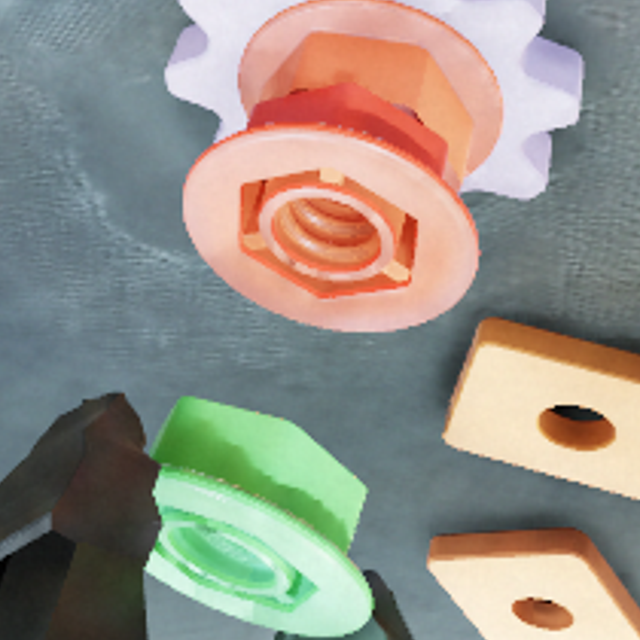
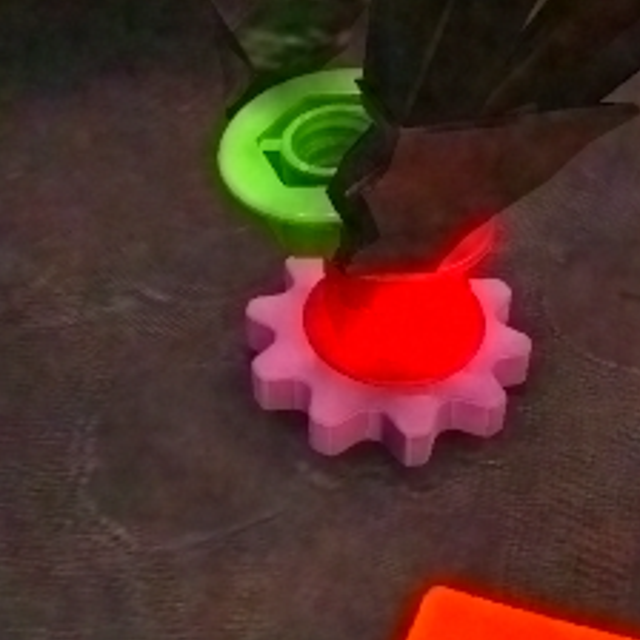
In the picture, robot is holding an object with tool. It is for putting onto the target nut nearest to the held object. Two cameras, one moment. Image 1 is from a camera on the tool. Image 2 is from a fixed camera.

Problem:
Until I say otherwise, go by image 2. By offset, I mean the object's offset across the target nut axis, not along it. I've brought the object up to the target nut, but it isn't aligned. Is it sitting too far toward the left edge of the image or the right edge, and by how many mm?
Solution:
The left edge, 8.9 mm

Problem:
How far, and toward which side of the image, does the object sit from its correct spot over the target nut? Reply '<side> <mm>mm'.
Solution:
left 8.9mm

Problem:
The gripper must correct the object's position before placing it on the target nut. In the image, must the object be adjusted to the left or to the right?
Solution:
To the right

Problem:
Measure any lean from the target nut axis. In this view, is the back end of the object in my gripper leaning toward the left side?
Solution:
Yes

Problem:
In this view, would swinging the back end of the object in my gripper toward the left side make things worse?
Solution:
Yes

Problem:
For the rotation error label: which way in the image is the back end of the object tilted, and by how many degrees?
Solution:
Left, 7.9°

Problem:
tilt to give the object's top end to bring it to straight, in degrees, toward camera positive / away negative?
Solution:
-4.4°

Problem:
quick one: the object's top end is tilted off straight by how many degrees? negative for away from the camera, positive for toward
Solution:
+4.4°

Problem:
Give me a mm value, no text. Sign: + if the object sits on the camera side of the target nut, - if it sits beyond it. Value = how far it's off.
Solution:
19.9
